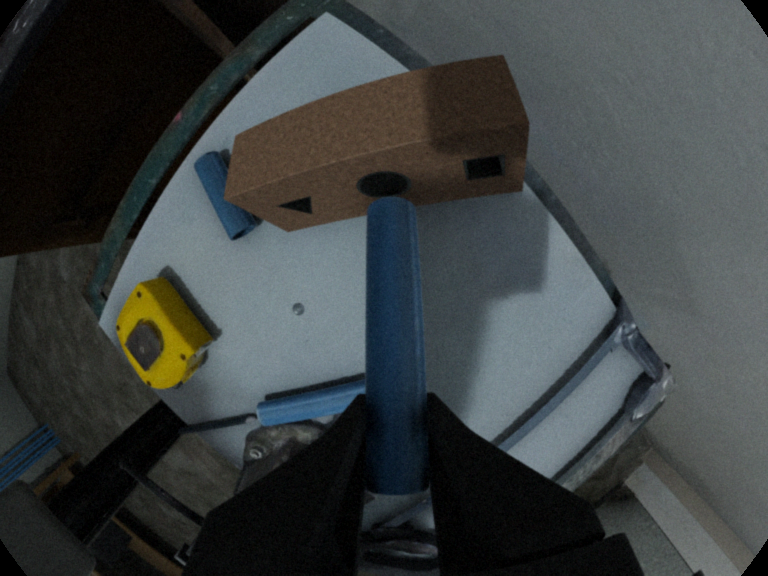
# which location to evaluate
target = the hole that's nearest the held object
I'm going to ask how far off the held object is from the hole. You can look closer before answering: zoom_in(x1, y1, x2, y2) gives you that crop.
zoom_in(240, 120, 490, 370)
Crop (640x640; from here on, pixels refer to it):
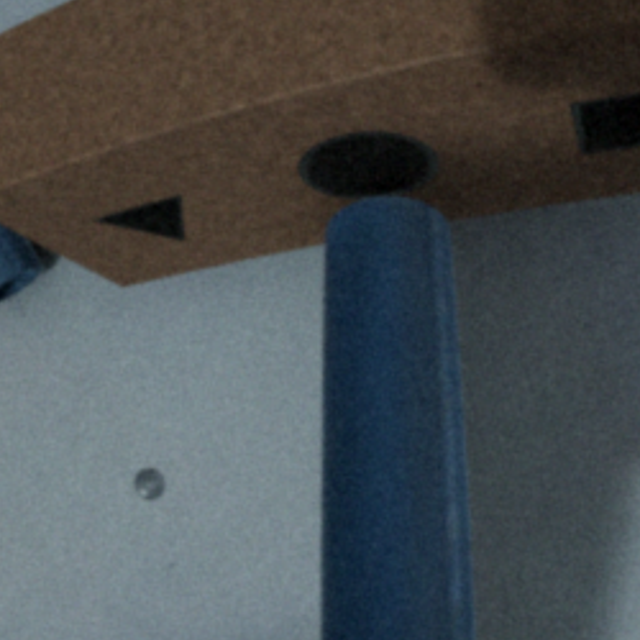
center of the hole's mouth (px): (368, 167)
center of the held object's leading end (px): (387, 234)
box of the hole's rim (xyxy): [306, 136, 430, 195]
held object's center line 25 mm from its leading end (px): (391, 362)
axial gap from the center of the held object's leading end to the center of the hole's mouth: 1.43 cm
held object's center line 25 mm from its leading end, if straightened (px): (395, 374)
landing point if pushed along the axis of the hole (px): (383, 162)
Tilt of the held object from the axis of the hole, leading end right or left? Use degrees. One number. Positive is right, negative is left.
1.2
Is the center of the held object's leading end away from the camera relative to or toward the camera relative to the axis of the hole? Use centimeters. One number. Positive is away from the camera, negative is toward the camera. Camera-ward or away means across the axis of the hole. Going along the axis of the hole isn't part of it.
-0.18
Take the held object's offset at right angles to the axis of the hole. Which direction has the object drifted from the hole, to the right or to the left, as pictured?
It has drifted to the right.
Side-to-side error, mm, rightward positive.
2.7 mm
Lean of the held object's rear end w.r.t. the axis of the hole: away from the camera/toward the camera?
toward
